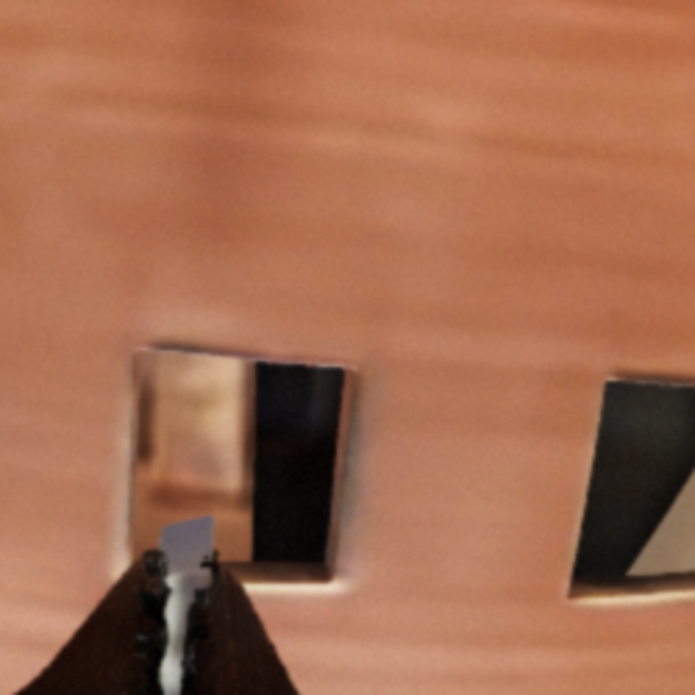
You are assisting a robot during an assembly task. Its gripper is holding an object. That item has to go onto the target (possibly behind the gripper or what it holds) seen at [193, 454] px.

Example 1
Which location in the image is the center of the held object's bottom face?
(182, 576)
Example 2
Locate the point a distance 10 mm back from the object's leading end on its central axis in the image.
(177, 625)
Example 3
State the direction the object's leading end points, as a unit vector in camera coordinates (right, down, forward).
[0.05, -0.28, 0.96]
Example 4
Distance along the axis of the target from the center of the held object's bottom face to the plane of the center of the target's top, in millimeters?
Hard to tell from nearly end-on: probably 21 to 35 mm. A look from the side would settle it.
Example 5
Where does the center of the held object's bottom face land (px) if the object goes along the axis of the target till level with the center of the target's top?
(189, 501)
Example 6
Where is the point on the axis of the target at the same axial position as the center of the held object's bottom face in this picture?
(187, 517)
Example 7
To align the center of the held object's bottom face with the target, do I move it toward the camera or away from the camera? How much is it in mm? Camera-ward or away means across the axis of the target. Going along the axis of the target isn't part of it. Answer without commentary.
toward, 7.7 mm
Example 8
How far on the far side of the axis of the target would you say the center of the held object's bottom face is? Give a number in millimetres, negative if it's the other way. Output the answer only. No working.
7.7
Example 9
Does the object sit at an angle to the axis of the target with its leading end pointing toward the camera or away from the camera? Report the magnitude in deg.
toward, 12 degrees
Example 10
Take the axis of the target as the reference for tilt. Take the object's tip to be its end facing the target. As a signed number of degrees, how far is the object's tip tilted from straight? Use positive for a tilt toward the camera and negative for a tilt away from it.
+12°
